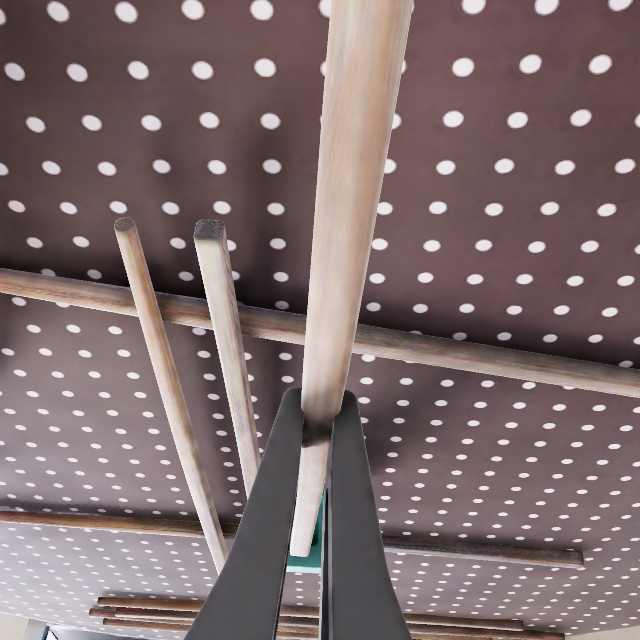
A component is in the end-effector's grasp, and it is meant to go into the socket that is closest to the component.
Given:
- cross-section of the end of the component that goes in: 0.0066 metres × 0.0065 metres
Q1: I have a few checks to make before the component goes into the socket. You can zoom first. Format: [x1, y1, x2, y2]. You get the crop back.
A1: [250, 480, 370, 600]
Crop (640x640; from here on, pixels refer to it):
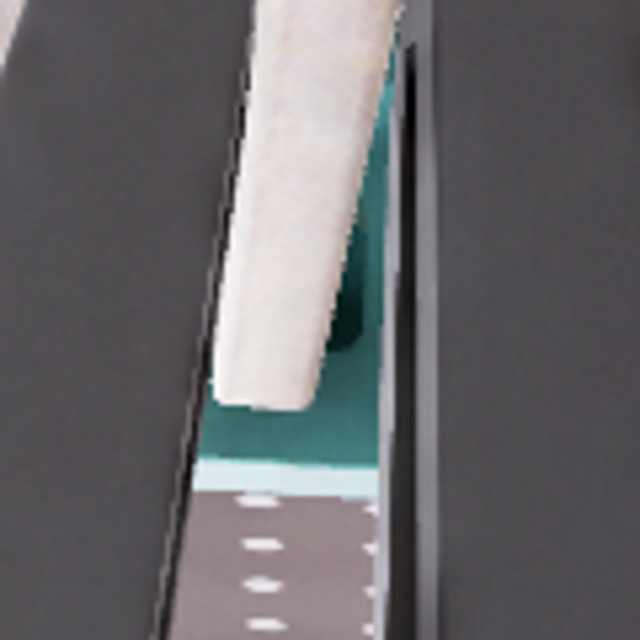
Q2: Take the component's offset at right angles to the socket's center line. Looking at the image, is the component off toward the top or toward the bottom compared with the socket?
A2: It's off toward the bottom of the image.
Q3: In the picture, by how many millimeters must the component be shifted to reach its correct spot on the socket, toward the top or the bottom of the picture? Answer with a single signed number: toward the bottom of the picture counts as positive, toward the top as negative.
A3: -6 mm
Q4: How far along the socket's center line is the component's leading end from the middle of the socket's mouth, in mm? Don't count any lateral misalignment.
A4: Hard to tell when looking along the axis: probably 0 to 13 mm. A side view would settle it.
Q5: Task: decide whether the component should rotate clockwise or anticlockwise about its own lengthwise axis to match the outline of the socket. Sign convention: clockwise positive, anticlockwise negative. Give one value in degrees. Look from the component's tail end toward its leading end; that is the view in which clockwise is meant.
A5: -2
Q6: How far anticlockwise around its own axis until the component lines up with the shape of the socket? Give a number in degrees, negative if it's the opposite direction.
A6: 2
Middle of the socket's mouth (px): (288, 267)
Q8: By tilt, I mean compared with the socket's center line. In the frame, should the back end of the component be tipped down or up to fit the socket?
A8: down
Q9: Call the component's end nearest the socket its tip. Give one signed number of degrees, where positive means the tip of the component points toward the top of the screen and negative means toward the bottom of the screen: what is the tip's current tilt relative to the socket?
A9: -5
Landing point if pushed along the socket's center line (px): (267, 358)
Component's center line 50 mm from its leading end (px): (289, 172)
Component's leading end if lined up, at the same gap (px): (287, 264)
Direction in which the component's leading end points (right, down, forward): [-0.05, 0.46, 0.88]
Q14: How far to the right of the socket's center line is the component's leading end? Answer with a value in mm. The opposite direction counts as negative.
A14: -1
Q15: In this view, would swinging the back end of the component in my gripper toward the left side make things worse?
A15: No
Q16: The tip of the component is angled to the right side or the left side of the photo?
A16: It is angled to the left side.
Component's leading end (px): (266, 356)
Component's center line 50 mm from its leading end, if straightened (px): (227, 256)
